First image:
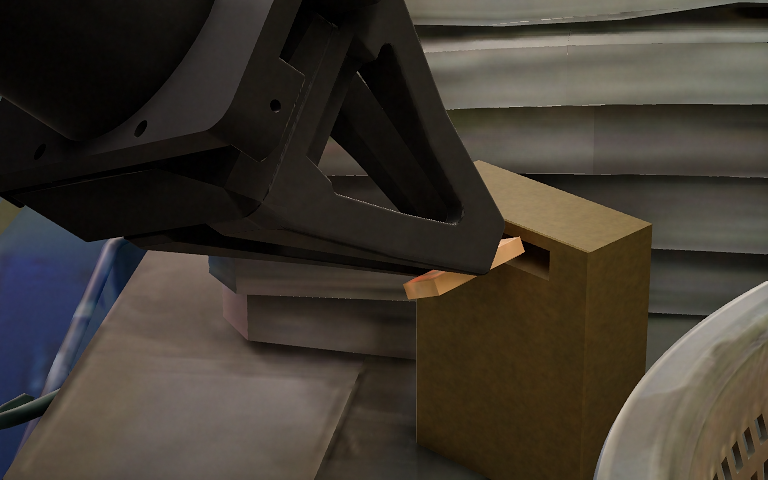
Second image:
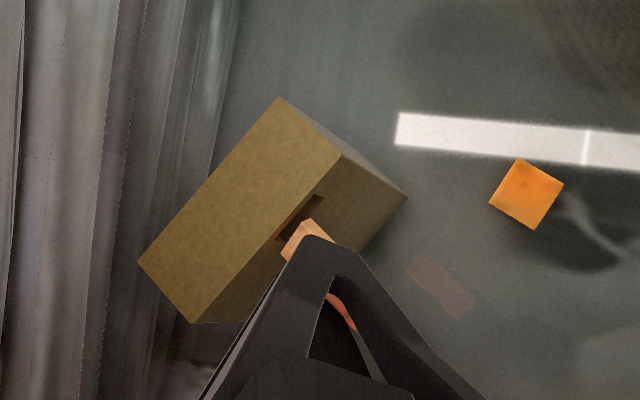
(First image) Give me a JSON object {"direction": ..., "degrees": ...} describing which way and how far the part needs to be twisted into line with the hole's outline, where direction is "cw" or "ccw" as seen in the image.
{"direction": "cw", "degrees": 24}

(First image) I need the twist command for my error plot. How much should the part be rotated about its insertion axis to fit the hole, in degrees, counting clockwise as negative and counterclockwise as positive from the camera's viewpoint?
-24°

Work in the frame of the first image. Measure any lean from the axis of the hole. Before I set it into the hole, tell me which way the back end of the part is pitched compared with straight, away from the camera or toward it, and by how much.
Away from the camera by 3°

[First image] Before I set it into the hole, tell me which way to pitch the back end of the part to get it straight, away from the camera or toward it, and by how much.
Toward the camera by 3°

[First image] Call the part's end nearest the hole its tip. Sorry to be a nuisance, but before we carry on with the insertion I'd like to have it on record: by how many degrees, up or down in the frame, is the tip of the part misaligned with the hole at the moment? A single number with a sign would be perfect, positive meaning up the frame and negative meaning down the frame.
+2°

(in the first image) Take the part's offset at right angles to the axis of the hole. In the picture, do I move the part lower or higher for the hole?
Move it lower in the picture.

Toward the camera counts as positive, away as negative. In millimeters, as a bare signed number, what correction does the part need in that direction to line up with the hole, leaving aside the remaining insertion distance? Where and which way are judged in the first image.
1.4
